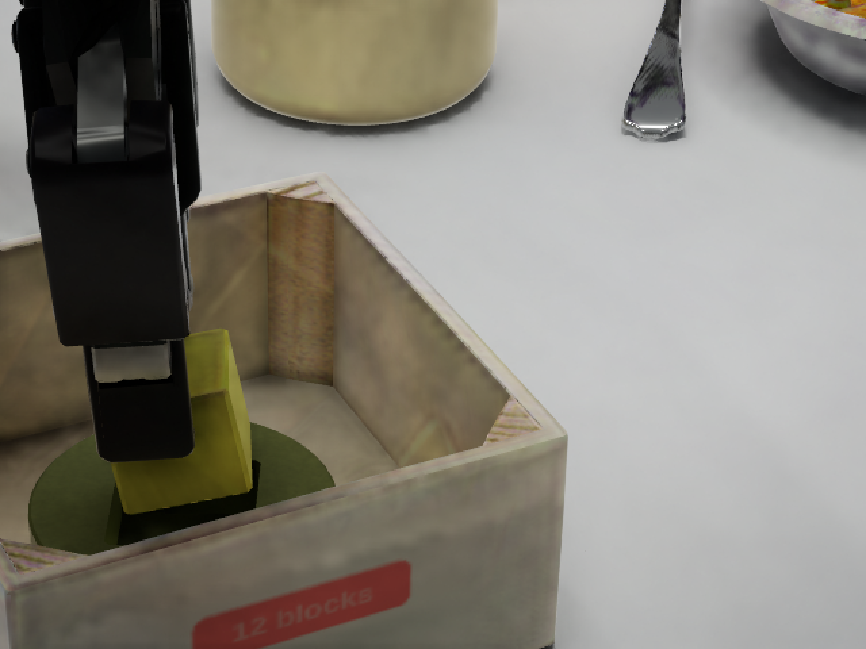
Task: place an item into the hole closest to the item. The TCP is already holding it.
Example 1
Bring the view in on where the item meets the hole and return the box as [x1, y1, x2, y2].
[70, 359, 360, 649]
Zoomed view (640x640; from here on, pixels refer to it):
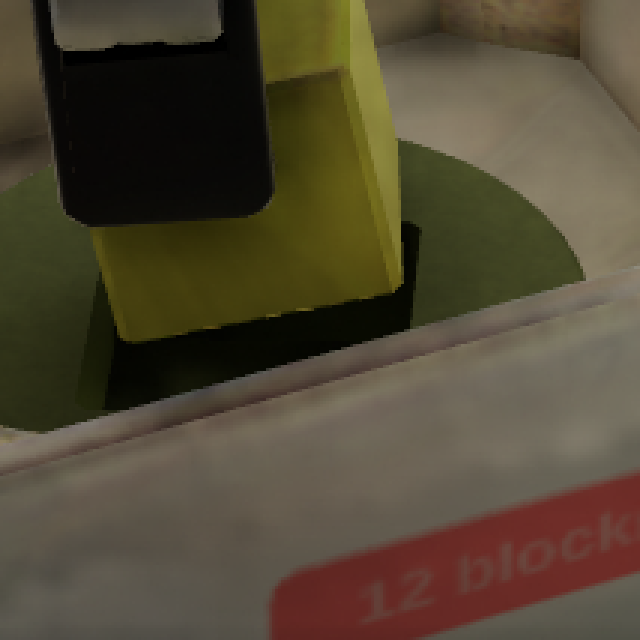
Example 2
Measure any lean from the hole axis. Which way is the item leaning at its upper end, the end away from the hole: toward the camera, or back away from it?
Back away from it
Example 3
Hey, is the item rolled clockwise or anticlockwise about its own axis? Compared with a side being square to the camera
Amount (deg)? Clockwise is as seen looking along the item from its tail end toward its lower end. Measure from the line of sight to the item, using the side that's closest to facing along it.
Clockwise, 8°
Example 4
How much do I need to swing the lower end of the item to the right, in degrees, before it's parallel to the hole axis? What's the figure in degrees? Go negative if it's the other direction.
-11
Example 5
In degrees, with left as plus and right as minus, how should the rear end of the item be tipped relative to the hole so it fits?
-11°
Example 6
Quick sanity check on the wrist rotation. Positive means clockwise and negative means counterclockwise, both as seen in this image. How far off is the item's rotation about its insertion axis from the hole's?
-5°
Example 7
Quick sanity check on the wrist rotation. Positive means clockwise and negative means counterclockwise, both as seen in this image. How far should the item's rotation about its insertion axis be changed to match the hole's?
5°
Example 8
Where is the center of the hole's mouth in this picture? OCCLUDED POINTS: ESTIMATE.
(251, 313)
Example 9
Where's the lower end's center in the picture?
(262, 244)
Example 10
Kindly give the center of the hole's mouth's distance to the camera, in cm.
60.4 cm
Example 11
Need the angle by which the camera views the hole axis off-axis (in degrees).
53°
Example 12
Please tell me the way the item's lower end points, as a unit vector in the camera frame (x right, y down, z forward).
[0.17, 0.85, 0.50]
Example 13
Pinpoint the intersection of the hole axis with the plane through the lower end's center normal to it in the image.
(248, 241)
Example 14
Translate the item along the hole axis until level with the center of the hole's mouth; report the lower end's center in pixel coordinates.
(265, 316)
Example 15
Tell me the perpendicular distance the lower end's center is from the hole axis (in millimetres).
2 mm
